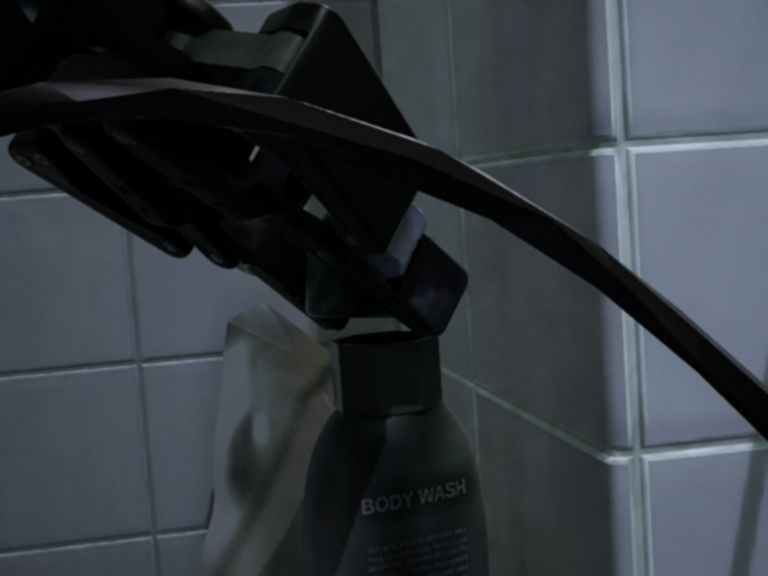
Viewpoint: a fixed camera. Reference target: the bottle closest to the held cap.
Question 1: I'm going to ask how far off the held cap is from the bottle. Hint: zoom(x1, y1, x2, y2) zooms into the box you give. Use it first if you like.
zoom(260, 200, 520, 460)
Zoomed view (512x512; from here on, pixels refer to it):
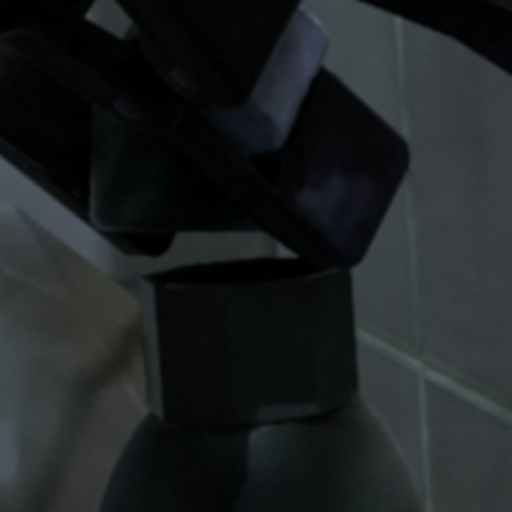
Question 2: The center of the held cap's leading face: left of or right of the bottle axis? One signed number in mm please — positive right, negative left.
-3.5
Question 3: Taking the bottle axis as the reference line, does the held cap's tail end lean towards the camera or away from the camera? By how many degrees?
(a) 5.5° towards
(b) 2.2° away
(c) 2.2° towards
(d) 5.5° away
d
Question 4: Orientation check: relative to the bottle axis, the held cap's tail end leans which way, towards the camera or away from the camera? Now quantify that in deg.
Away, 5.5°
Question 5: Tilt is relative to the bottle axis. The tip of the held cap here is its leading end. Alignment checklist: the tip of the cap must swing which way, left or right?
right
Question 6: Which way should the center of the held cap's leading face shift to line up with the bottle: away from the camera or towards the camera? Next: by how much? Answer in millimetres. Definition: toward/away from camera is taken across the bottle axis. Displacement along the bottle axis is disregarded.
Hard to tell from this view: somewhere between 1.0 mm towards and 10.0 mm away. I'd look again from closer, or from another side.
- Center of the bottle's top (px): (242,270)
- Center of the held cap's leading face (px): (215,232)
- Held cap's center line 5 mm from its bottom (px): (216,197)
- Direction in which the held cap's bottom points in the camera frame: [-0.02, 1.00, -0.01]
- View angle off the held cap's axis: 89.3°
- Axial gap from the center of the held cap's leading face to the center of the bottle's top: 6.5 mm
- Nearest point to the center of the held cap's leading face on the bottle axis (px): (239,227)
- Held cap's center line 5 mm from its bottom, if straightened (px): (213,197)
